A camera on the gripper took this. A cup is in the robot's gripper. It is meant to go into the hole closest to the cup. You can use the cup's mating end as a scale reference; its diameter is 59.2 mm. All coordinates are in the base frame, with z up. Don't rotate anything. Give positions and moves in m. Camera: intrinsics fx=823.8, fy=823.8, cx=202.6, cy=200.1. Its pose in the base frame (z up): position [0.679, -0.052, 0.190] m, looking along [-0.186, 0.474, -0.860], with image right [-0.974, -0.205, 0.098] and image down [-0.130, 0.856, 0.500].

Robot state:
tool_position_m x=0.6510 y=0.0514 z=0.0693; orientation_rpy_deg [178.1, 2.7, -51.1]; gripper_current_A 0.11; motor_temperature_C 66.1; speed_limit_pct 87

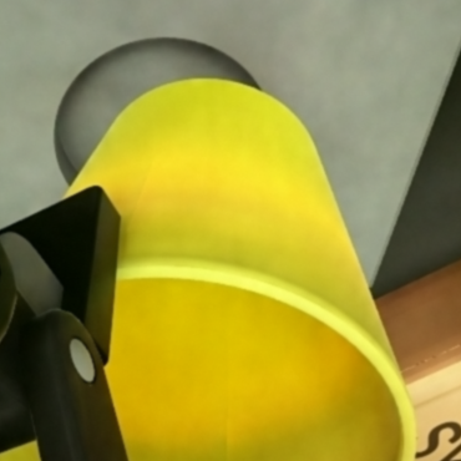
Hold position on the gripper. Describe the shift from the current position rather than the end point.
x=0.0000 y=0.0000 z=0.0000
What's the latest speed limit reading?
87%
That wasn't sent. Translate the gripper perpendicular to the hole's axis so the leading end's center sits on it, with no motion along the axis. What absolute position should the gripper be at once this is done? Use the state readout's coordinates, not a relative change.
x=0.6613 y=0.0532 z=0.0693
